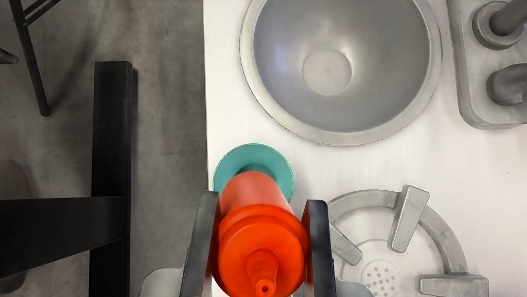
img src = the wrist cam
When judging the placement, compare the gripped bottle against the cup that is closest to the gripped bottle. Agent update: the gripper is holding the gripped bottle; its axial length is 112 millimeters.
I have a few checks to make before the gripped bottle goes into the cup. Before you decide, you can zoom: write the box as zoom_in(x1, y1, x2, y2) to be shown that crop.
zoom_in(170, 97, 370, 297)
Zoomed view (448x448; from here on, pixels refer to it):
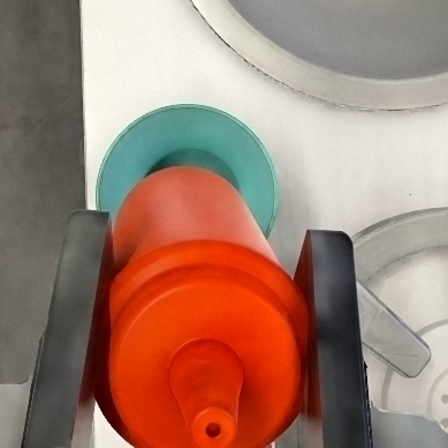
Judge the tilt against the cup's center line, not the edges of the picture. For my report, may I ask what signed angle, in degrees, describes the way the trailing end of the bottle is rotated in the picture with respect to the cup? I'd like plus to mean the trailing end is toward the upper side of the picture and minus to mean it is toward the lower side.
-11°
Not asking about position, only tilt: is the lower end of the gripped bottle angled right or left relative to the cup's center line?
left
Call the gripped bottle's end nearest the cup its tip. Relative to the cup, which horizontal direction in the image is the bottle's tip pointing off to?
Left
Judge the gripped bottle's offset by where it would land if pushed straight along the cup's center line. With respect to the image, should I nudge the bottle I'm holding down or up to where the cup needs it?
up
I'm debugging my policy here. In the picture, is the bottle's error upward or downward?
Downward
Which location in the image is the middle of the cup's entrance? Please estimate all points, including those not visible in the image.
[186, 194]
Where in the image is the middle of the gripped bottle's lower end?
[183, 233]
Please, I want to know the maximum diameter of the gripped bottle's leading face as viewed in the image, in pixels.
138 px
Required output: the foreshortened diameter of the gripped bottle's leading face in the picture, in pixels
135 px
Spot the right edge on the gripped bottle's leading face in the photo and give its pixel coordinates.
[251, 233]
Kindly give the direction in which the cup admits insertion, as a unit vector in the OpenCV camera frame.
[-0.01, 0.13, 0.99]
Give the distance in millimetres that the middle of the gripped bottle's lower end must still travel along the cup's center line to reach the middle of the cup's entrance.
Unclear when looking along the axis: about 3 to 26 mm. A look from the side would settle it.
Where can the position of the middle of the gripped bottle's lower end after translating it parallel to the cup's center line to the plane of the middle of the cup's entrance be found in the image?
[183, 233]
